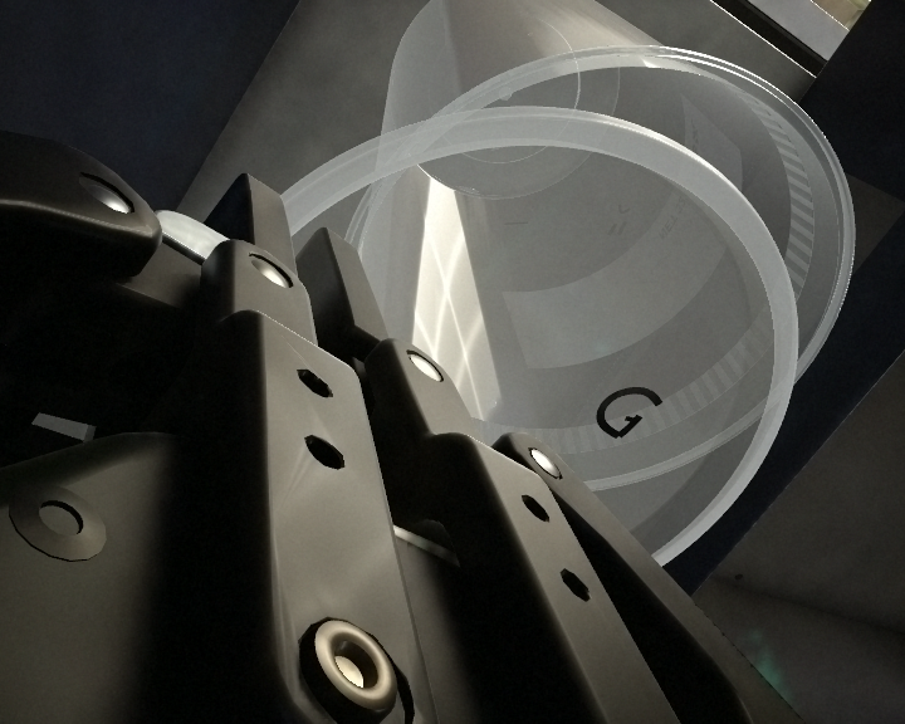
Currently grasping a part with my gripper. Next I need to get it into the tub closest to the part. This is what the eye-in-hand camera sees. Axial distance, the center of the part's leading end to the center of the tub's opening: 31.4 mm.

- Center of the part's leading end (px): (490, 402)
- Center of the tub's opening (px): (594, 311)
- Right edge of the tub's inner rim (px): (840, 232)
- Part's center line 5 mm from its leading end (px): (496, 418)
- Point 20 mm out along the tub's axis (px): (617, 365)
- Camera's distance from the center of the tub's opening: 19.2 cm
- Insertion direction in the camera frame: [-0.09, -0.61, 0.79]
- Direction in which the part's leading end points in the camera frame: [-0.15, -0.54, 0.83]
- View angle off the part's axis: 38°
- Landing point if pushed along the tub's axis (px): (471, 311)

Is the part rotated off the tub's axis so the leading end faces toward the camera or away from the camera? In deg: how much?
Away, 3°

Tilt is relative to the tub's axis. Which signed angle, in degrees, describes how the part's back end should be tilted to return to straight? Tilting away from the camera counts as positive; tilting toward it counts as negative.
+3°

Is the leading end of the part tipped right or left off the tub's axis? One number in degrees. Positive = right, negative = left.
-5

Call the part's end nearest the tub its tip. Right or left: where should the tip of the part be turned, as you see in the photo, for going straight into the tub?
right

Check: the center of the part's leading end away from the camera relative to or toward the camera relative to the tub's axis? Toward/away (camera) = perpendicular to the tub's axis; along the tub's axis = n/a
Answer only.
Toward

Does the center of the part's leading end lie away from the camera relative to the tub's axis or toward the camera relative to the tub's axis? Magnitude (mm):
Toward, 10.6 mm
